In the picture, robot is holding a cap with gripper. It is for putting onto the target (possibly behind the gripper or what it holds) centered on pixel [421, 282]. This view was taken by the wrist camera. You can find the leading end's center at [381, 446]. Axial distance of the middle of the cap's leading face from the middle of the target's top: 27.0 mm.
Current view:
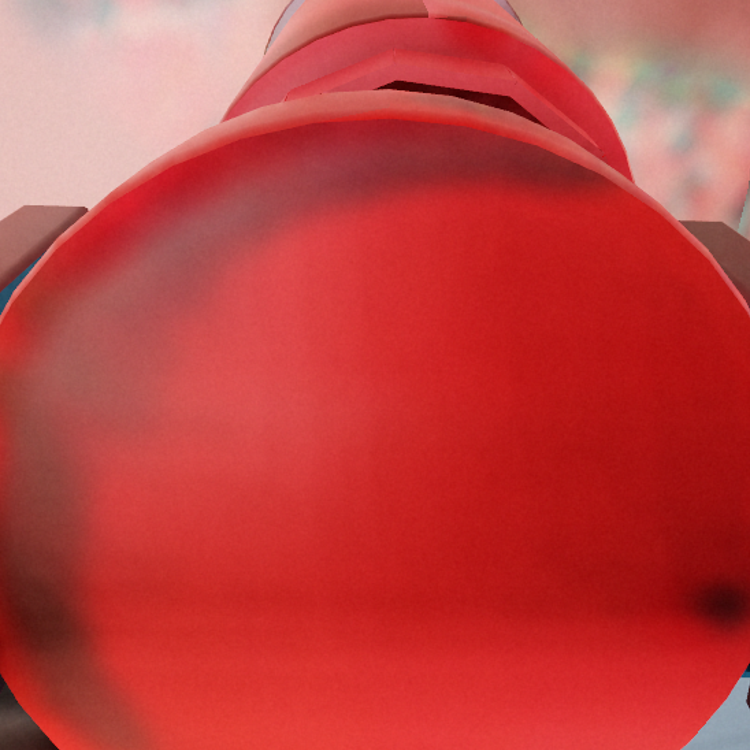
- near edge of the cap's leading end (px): [355, 88]
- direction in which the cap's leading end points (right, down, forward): [-0.04, -0.27, 0.96]
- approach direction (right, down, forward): [-0.04, -0.40, 0.92]
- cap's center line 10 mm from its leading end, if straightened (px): [382, 546]

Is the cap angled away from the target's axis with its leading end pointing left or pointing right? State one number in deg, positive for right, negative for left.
0

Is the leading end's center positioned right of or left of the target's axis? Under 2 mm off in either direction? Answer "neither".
left

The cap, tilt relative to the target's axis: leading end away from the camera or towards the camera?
away
